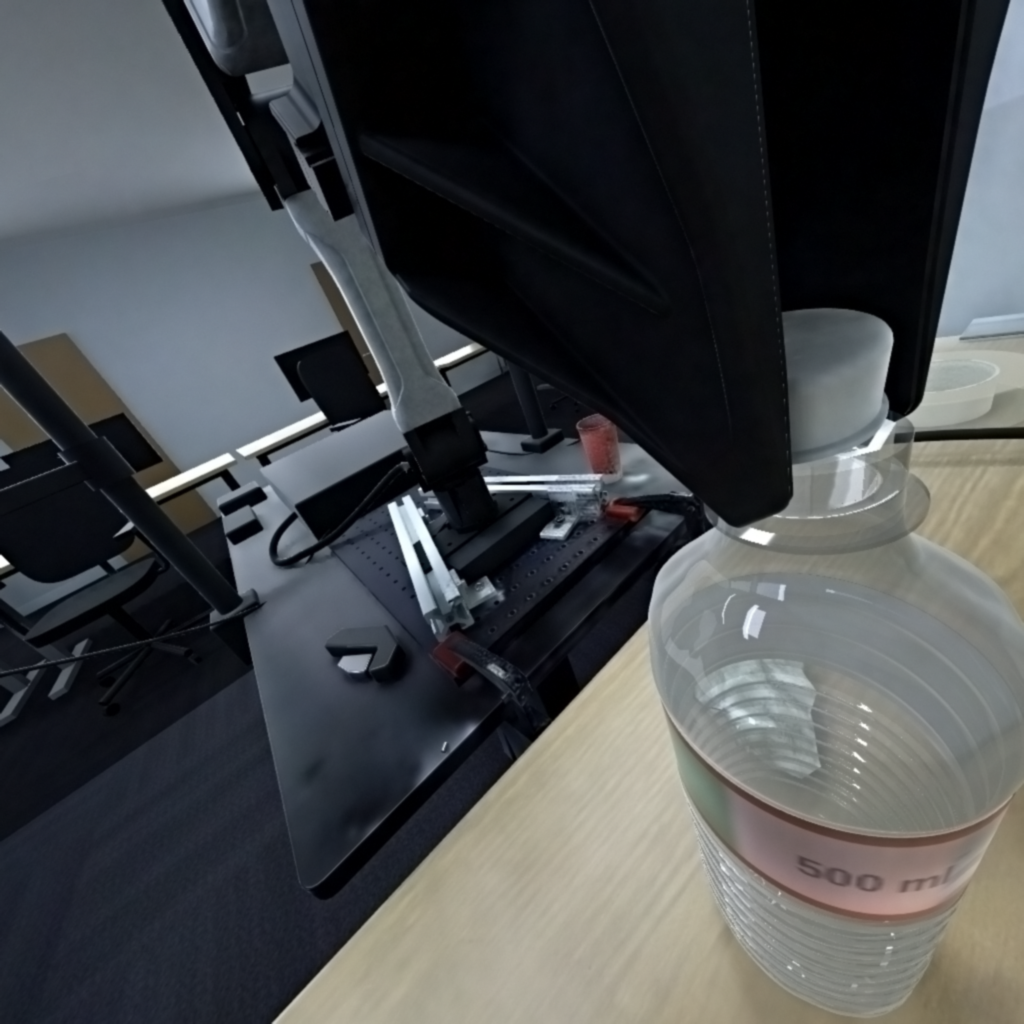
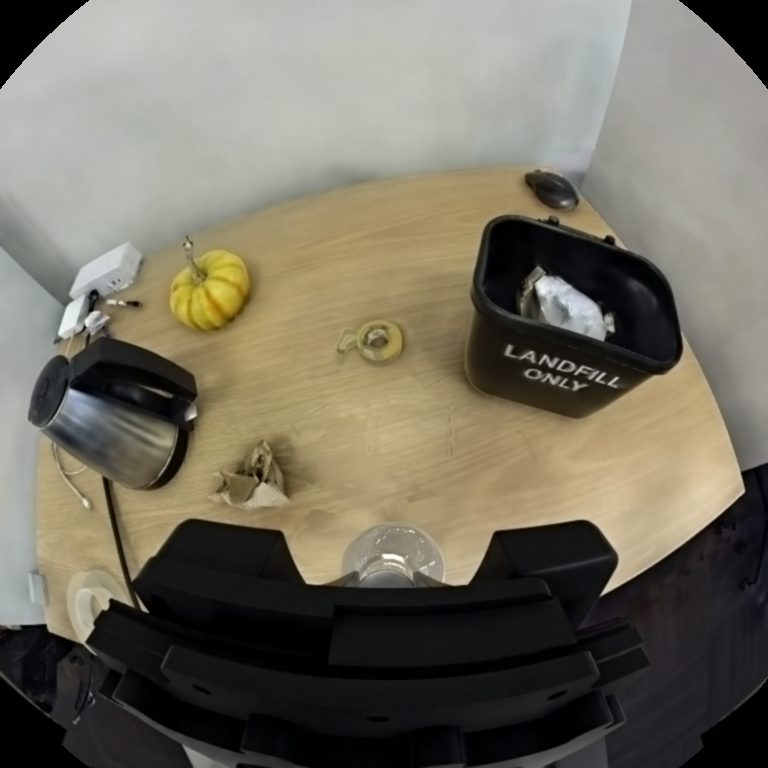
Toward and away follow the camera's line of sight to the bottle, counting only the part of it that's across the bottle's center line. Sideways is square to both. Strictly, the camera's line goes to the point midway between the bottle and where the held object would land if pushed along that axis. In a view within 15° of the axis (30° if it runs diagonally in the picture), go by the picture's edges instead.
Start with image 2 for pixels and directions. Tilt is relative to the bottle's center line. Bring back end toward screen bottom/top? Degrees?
Toward screen bottom, 8°
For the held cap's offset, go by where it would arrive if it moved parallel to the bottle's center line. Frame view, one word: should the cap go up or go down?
up
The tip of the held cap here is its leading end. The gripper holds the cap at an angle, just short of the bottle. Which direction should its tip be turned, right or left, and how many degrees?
Right, 4 degrees
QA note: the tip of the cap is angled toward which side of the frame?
Left
